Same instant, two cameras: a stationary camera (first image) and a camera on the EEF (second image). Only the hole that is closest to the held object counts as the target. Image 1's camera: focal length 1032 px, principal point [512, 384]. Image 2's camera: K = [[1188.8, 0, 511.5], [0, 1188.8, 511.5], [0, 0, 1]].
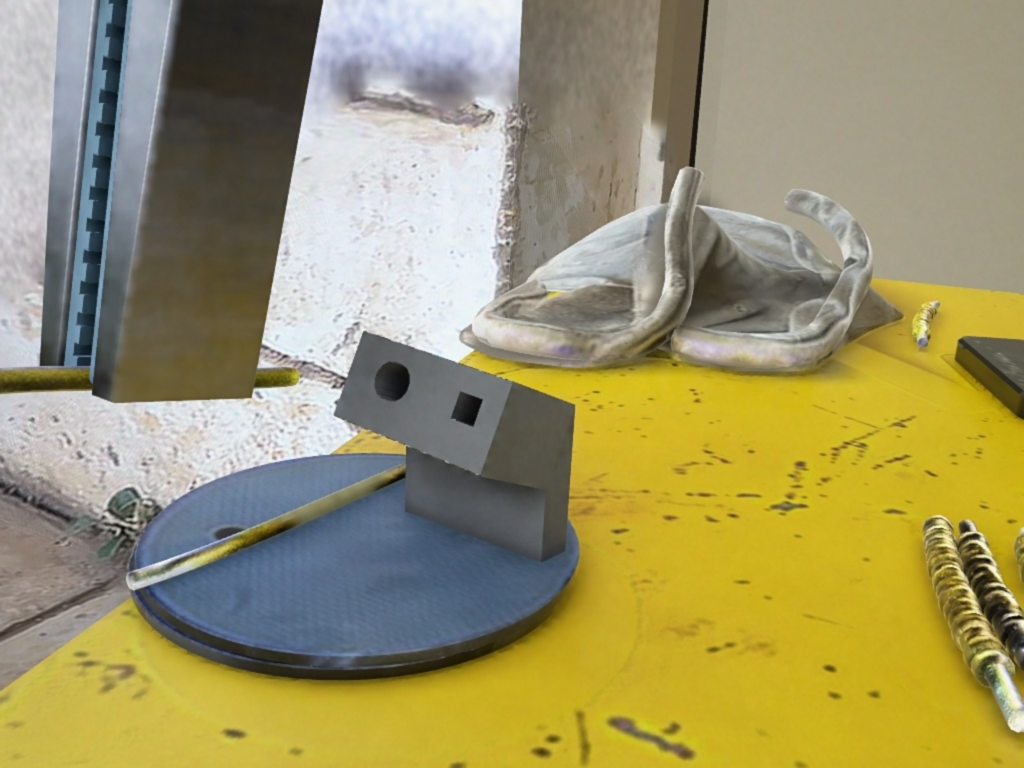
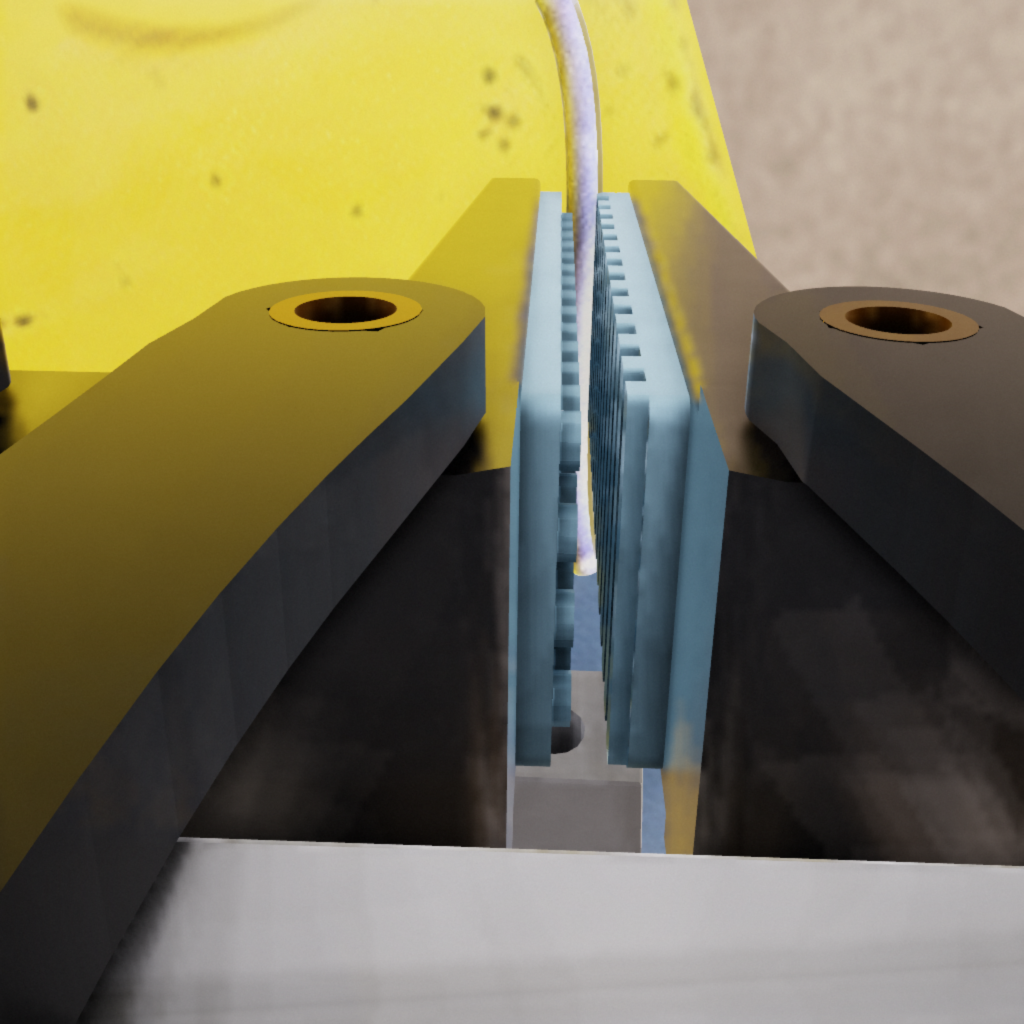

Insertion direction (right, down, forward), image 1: [0.49, 0.18, 0.85]

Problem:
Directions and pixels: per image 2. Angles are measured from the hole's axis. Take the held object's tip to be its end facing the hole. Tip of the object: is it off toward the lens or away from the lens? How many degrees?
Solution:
Toward the lens, 12°

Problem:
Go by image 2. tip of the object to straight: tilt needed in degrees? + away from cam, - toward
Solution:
+12°

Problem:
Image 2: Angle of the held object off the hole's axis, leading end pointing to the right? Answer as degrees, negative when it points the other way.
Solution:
-1
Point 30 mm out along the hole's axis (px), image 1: [280, 346]
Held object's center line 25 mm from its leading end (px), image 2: [581, 347]
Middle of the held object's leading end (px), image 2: [584, 571]
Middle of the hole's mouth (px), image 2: [550, 729]
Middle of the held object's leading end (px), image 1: [294, 376]
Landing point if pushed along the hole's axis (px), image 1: [367, 396]
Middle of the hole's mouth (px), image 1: [391, 381]

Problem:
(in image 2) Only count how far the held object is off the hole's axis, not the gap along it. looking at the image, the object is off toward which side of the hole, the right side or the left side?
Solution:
the right side

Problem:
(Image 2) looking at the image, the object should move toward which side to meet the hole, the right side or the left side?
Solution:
the left side
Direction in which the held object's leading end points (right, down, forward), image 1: [0.54, -0.02, 0.84]
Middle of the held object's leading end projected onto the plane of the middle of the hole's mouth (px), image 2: [588, 704]
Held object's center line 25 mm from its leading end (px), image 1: [172, 377]

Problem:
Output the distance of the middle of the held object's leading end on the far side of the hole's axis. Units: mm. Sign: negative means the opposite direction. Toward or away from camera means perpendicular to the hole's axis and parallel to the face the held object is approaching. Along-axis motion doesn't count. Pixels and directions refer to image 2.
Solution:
+3.8

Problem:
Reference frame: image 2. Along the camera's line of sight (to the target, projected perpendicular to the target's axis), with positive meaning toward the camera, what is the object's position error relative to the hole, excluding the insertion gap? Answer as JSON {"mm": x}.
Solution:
{"mm": -3.8}

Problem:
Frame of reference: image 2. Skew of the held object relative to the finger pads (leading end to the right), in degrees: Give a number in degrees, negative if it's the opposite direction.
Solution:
+3
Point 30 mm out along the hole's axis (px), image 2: [538, 523]
